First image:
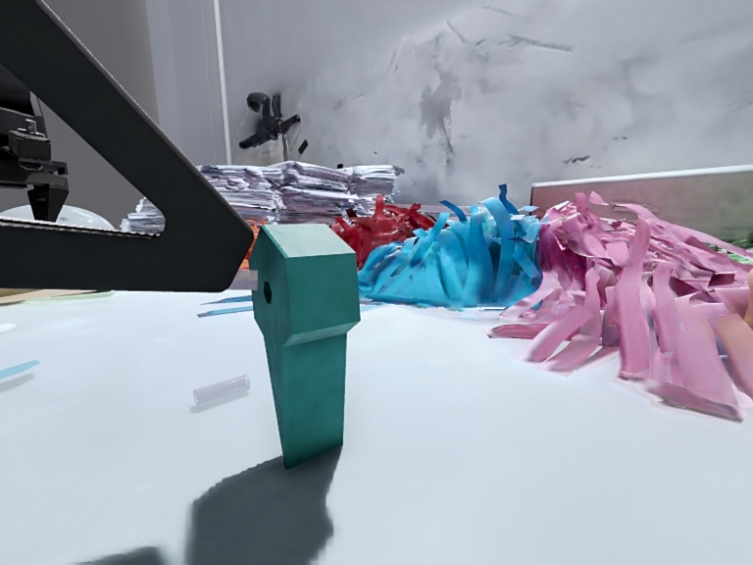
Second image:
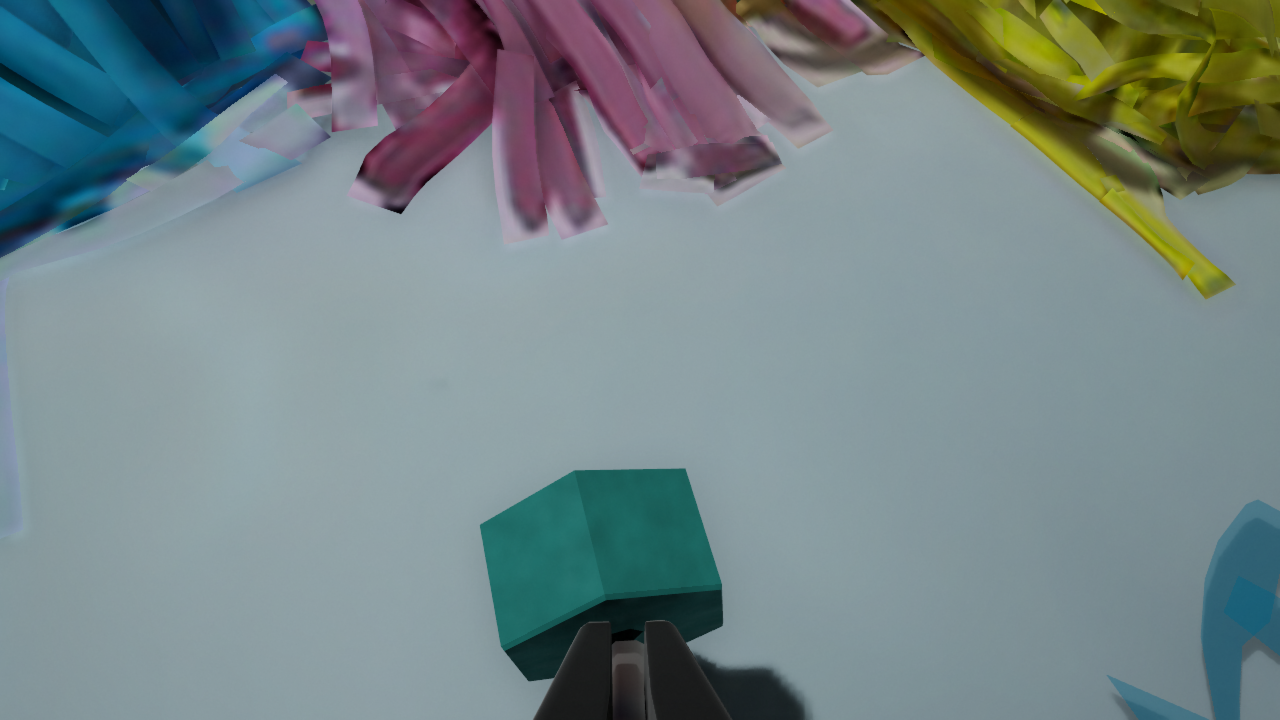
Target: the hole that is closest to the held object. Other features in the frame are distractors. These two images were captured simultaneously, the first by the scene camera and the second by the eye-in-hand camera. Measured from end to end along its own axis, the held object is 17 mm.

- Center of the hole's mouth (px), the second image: [620, 637]
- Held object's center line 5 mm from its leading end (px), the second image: [628, 689]
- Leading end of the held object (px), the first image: [256, 280]
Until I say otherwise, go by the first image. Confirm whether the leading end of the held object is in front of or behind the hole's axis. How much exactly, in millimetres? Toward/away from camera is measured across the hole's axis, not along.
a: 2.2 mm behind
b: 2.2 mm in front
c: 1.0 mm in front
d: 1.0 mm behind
c
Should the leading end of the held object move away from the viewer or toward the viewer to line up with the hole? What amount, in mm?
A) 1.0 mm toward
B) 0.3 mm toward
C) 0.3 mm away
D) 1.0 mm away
D
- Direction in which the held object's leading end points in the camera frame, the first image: [0.92, 0.02, 0.39]
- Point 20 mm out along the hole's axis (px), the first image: [167, 305]
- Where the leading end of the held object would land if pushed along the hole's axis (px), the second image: [623, 629]
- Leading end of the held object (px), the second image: [627, 647]
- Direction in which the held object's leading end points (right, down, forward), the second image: [-0.02, -0.78, 0.62]
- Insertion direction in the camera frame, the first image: [0.81, -0.11, 0.58]
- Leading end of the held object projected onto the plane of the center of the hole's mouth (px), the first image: [267, 279]
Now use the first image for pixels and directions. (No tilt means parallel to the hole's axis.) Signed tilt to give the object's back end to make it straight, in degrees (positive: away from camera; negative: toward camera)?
-12°
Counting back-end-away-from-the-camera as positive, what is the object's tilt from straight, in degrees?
12 degrees
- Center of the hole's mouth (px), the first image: [267, 292]
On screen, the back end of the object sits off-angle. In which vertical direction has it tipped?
Up
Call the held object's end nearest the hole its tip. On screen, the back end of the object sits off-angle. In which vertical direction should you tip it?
Down
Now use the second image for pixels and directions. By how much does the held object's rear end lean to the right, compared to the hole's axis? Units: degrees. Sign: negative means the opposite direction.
-13
